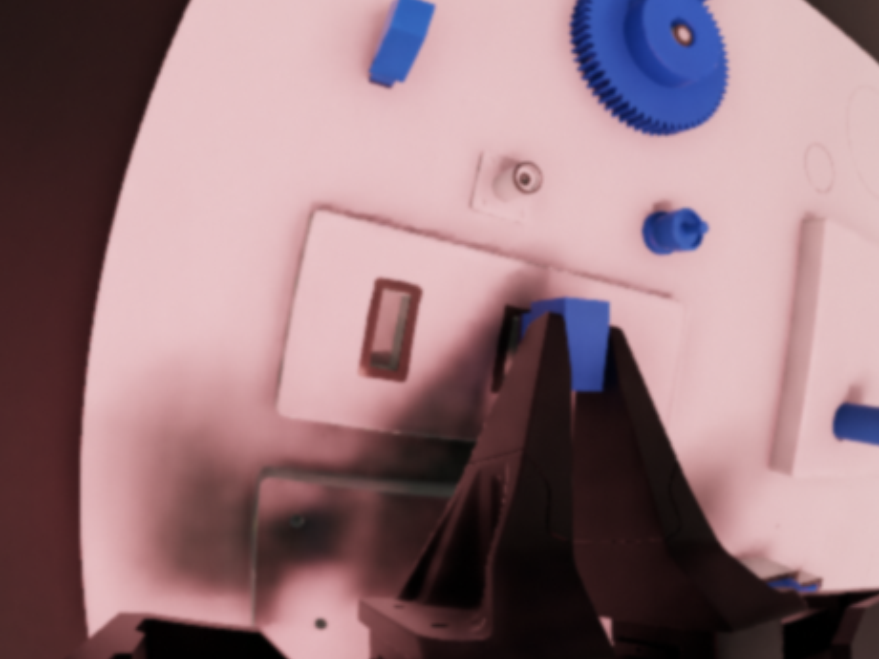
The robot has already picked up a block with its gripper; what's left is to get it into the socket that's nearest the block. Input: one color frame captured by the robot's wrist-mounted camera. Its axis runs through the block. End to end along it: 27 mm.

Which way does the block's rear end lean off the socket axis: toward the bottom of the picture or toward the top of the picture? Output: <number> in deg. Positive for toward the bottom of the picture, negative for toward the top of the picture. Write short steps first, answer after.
Leading end at (530, 346)
20 mm back along its center line: (570, 345)
If it were straight, that would be at (568, 352)
The difference has a component of 7.6 px toward the top of the picture
At about 4.25 px/mm, that's 7.6 / 4.25 = 1.8 mm
Its rear end leans asin(1.8 / 20) = 5° that way, so its leading end points toward the bottom of the picture
So: -5
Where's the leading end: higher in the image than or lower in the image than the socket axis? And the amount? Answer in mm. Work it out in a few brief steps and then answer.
Leading end at (530, 346), socket at (524, 353)
Gap along the axis ≈ 3.2 mm
Pushed straight in, it lands at (525, 345)
Its miss has a component of 7.5 px toward the top of the picture
Scale that way ≈ 3.7 px/mm
Offset = 7.5 / 3.7 = 2.0 mm
So: 2.0 mm higher
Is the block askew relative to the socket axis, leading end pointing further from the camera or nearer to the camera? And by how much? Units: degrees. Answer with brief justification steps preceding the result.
Leading end at (530, 346)
20 mm back along its center line: (570, 345)
If it were straight, that would be at (568, 352)
The difference has a component of 1.0 px further from the camera
At about 3.68 px/mm, that's 1.0 / 3.68 = 0.3 mm
Its rear end leans asin(0.3 / 20) = 1° that way, so its leading end points nearer to the camera
So: 1 degree nearer
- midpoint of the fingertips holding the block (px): (567, 324)
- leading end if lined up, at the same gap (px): (529, 354)
